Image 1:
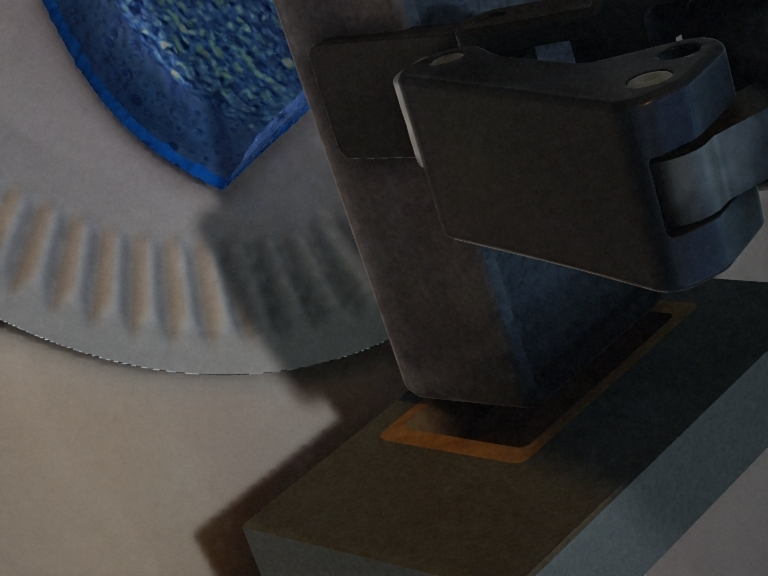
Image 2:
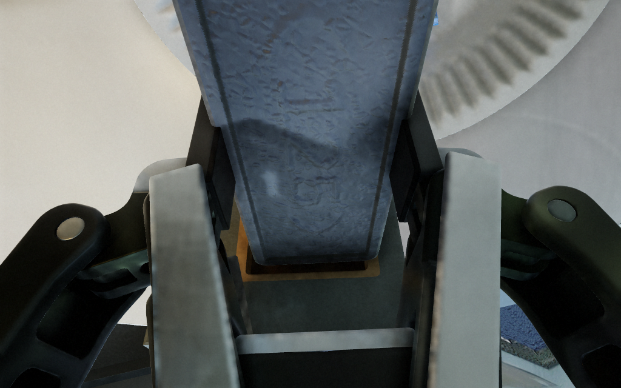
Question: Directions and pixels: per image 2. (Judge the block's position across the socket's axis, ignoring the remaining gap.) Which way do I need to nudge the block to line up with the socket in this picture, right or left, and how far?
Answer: Left, 4 mm

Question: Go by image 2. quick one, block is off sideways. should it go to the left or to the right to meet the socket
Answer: to the left

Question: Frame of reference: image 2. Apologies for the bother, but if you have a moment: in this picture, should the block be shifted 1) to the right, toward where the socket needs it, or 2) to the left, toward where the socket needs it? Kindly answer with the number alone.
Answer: 2

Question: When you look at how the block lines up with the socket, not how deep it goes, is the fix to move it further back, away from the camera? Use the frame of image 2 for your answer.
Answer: No

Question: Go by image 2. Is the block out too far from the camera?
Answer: Yes

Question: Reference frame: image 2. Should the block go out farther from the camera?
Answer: No
